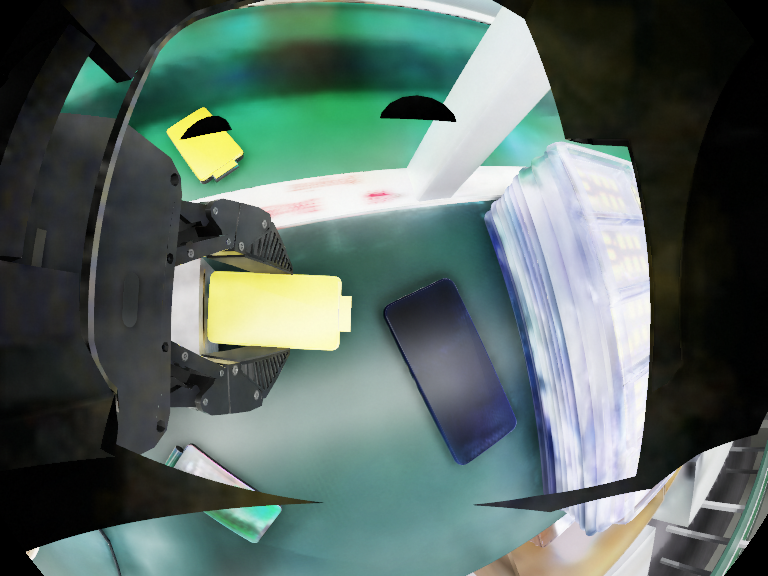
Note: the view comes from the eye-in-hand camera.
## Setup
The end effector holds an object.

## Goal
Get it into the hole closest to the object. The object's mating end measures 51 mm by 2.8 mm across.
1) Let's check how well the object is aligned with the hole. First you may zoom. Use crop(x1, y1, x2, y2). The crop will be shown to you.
crop(160, 190, 420, 450)
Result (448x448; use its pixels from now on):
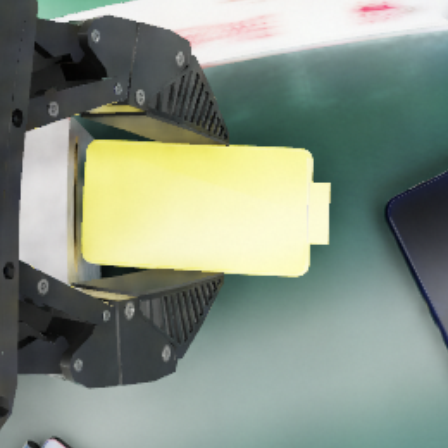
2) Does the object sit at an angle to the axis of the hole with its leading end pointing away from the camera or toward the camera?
Away
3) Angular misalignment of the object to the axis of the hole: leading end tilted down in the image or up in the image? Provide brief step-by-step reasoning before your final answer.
Leading end at (83, 200)
50 mm back along its center line: (197, 207)
If it were straight, that would be at (199, 195)
The difference has a component of 12.2 px down in the image
At about 2.51 px/mm, that's 12.2 / 2.51 = 4.9 mm
Its rear end leans asin(4.9 / 50) = 6° that way, so its leading end points up in the image
So: Up
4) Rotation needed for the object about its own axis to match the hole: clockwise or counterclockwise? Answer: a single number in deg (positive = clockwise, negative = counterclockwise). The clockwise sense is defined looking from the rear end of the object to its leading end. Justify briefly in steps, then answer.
Across its leading end, its midline runs from (81, 258) to (87, 143)
Matched to the hole, that would run from (78, 258) to (90, 144)
So it's rolled about 9° counterclockwise
So: 9
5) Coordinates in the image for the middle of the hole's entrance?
(74, 202)
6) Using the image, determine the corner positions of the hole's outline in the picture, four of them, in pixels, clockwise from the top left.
(75, 142), (77, 144), (77, 264), (74, 263)
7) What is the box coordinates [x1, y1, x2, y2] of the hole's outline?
[74, 142, 77, 264]
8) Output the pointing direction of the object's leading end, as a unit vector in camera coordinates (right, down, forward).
[-0.99, -0.05, -0.15]
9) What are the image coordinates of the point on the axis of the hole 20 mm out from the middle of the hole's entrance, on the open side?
(118, 200)
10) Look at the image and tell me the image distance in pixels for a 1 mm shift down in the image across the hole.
2.4
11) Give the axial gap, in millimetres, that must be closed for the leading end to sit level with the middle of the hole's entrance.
5.0 mm
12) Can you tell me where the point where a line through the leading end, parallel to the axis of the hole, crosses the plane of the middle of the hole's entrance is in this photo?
(72, 201)
